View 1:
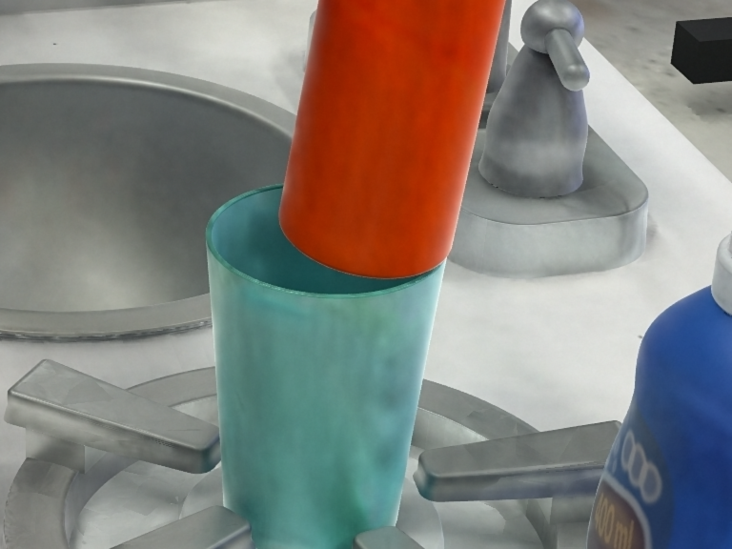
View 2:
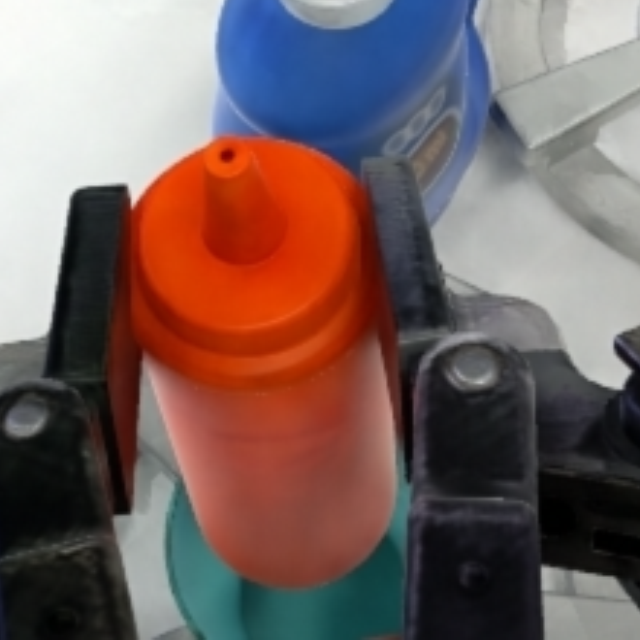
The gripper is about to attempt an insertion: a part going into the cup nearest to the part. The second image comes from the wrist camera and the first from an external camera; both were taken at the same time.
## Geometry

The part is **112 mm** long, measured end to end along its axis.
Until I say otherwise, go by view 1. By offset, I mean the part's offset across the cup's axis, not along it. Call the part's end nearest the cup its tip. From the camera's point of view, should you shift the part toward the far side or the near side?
The far side

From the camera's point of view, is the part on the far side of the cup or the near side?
The near side

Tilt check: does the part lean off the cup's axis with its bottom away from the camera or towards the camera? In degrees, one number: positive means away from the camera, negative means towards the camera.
4

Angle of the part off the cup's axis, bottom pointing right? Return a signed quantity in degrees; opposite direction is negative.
-6

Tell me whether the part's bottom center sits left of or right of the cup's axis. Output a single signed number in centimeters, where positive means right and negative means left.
0.73

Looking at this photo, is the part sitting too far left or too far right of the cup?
It's sitting too far right.
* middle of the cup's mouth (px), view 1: (327, 236)
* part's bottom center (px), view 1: (364, 232)
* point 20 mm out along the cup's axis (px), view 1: (333, 146)
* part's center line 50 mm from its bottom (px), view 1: (410, 8)
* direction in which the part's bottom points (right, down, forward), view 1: [-0.17, 0.83, 0.53]
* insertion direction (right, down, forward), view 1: [-0.06, 0.87, 0.48]
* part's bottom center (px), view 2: (295, 485)
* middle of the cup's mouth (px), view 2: (306, 534)
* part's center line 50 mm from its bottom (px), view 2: (272, 367)
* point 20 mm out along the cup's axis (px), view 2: (298, 510)
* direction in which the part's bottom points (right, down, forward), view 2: [0.06, 0.62, 0.78]
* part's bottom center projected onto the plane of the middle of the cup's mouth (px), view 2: (296, 488)
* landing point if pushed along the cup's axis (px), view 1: (363, 244)
